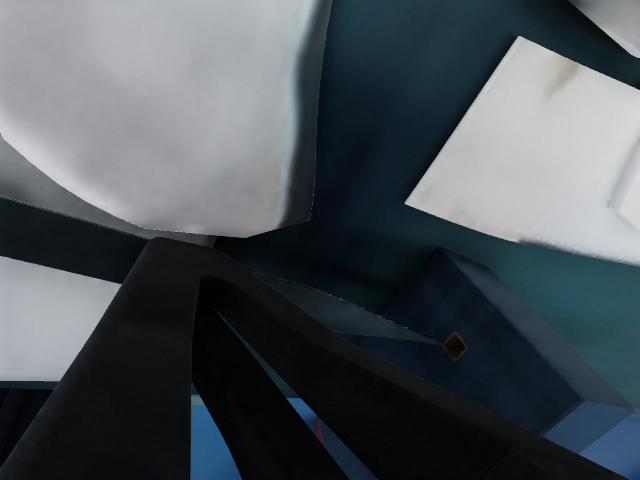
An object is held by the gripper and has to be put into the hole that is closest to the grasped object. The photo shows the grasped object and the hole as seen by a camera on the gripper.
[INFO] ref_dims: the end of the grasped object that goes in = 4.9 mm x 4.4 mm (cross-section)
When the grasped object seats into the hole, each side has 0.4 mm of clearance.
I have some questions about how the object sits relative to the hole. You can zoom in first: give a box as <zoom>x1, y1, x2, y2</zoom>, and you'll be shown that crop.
<zoom>340, 260, 500, 420</zoom>
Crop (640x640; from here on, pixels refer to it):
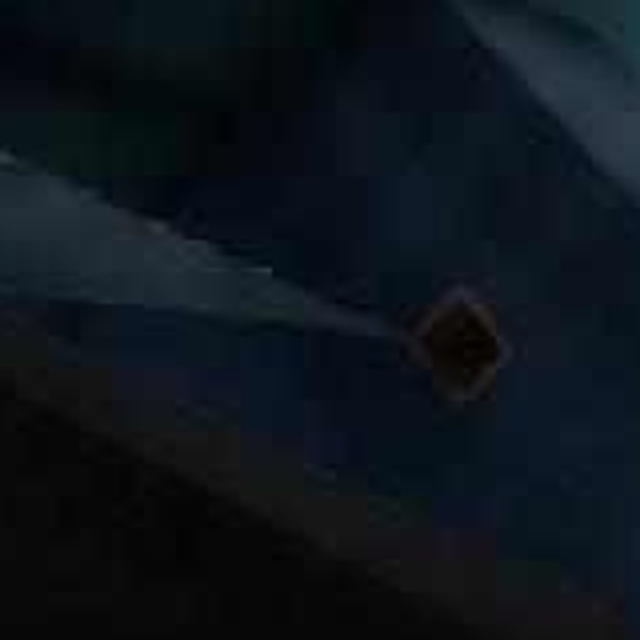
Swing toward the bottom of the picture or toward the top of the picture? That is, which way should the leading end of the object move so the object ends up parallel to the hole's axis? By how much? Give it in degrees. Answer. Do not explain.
up, 1°
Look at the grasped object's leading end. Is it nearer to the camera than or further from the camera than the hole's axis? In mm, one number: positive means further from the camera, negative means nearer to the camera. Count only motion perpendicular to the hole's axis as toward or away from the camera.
4.5
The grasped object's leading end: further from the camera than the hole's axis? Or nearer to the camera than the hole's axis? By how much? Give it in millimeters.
further, 4.5 mm
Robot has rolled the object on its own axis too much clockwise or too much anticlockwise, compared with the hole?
anticlockwise
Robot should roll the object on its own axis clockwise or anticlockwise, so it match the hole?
clockwise
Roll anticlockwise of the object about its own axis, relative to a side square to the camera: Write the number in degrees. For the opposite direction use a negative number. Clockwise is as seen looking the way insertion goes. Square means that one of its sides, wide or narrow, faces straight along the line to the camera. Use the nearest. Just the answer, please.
-11
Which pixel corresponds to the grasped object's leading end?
[392, 326]
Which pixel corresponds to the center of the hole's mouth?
[458, 345]
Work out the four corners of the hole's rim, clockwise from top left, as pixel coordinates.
[459, 292], [503, 351], [457, 399], [416, 339]
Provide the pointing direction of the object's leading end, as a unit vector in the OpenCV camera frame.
[0.82, 0.31, 0.48]
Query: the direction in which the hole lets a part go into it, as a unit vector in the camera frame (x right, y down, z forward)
[0.82, 0.30, 0.49]
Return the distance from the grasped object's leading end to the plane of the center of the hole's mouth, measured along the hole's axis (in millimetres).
2.1 mm
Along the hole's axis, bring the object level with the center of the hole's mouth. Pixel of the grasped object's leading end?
[410, 331]
